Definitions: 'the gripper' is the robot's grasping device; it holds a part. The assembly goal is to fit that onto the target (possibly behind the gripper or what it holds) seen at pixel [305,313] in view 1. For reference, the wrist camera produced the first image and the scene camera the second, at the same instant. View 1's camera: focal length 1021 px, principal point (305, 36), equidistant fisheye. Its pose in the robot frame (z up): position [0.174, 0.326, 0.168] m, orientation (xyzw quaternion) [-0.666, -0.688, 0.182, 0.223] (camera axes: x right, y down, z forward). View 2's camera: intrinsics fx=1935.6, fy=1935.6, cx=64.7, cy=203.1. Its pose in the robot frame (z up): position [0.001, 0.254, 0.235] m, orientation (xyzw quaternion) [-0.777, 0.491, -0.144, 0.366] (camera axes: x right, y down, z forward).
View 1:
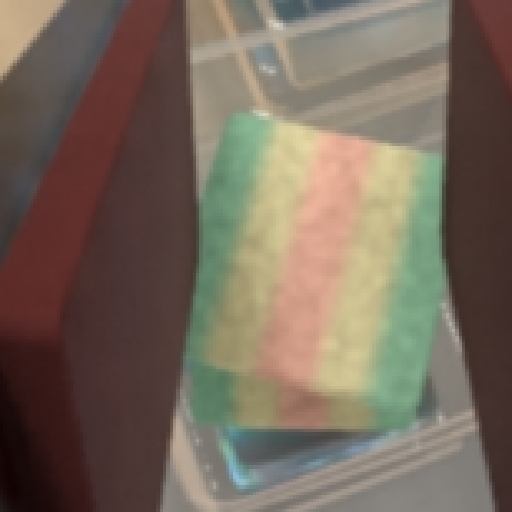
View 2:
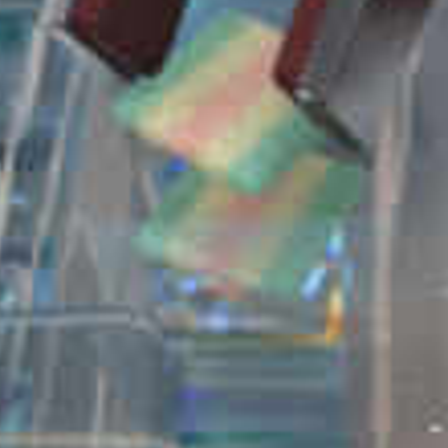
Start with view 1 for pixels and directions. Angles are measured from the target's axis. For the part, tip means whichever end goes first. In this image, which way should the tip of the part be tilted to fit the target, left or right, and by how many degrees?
Left, 3.9 degrees
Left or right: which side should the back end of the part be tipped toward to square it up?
Right
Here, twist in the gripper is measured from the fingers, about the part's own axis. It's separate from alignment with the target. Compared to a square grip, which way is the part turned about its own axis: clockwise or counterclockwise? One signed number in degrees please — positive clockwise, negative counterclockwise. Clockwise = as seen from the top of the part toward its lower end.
14.7
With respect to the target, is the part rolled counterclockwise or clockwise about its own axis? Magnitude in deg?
clockwise, 13.4 degrees
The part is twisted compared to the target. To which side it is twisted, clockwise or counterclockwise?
Clockwise
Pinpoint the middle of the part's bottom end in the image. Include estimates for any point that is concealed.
(317, 262)
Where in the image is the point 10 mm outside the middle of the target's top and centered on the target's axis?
(312, 278)
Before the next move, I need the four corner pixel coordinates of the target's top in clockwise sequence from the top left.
(200, 204), (412, 212), (418, 427), (187, 421)
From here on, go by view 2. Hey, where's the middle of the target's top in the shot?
(251, 202)
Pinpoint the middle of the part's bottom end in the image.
(242, 108)
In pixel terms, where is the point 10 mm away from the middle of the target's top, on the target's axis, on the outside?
(245, 139)
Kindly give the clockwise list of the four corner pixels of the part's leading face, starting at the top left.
(110, 122), (230, 21), (374, 94), (256, 203)
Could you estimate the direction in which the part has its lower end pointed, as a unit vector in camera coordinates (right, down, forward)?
[0.08, 0.69, 0.72]
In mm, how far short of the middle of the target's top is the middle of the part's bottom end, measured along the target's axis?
14.5 mm
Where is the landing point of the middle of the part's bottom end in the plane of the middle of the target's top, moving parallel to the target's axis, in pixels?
(251, 200)
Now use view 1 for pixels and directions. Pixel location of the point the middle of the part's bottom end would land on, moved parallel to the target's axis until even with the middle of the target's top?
(306, 316)
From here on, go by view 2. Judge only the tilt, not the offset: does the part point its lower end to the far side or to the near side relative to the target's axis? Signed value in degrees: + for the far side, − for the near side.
2.0
